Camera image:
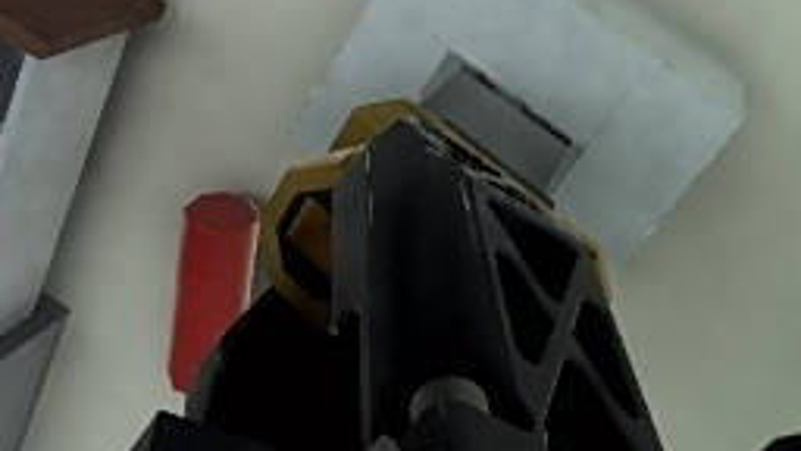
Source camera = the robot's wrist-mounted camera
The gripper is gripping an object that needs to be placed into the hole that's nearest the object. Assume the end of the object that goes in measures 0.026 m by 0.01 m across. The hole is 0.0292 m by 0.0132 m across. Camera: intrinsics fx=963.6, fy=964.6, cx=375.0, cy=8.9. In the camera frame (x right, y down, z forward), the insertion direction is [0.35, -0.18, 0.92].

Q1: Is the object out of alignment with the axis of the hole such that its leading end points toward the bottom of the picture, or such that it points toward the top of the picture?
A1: down
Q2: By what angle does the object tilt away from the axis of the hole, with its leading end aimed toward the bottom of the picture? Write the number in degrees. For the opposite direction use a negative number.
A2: 10
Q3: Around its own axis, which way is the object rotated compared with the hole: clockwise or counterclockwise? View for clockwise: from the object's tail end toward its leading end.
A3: counterclockwise
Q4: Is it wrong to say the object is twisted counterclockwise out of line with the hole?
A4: No
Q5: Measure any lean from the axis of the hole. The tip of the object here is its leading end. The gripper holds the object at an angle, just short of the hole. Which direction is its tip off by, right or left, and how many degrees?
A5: Right, 8 degrees
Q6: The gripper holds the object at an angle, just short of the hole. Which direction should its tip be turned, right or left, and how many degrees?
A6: Left, 8 degrees
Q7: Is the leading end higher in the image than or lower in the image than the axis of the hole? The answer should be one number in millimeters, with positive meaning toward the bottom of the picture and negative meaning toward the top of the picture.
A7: 8
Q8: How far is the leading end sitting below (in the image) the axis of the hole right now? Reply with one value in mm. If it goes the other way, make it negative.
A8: 8
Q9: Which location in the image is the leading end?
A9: (487, 180)
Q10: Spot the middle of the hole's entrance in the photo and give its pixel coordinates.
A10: (495, 127)
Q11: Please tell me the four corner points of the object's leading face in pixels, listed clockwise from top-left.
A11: (446, 115), (559, 203), (529, 248), (419, 158)
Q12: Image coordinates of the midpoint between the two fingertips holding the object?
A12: (371, 192)
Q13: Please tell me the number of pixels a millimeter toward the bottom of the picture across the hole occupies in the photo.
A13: 5.2
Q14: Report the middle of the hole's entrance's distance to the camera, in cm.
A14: 18.2 cm
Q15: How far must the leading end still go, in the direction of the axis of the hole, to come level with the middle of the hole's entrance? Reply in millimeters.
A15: 6 mm
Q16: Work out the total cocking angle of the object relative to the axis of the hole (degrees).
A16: 13
